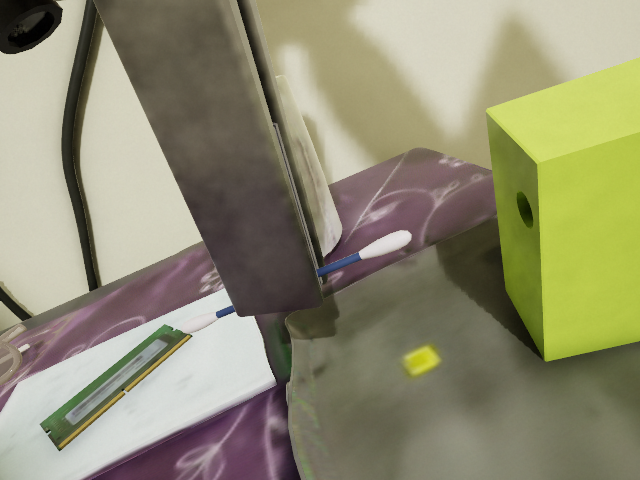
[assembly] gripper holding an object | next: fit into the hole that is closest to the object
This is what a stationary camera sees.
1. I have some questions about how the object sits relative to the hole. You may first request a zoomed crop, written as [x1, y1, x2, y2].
[250, 70, 550, 370]
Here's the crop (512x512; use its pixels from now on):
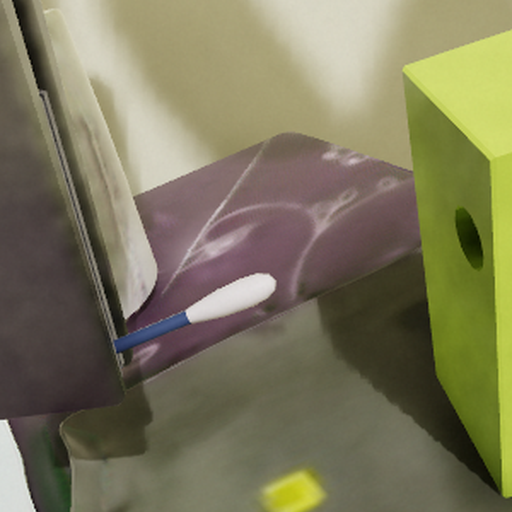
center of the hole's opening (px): (468, 238)
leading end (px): (275, 280)
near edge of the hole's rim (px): (479, 235)
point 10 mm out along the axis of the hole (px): (400, 257)
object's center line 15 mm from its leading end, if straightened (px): (182, 307)
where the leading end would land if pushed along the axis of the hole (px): (466, 225)
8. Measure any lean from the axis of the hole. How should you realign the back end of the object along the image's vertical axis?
Tilt it up
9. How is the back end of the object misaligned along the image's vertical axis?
Tilted down
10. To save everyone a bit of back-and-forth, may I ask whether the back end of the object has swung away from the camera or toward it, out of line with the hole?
Away
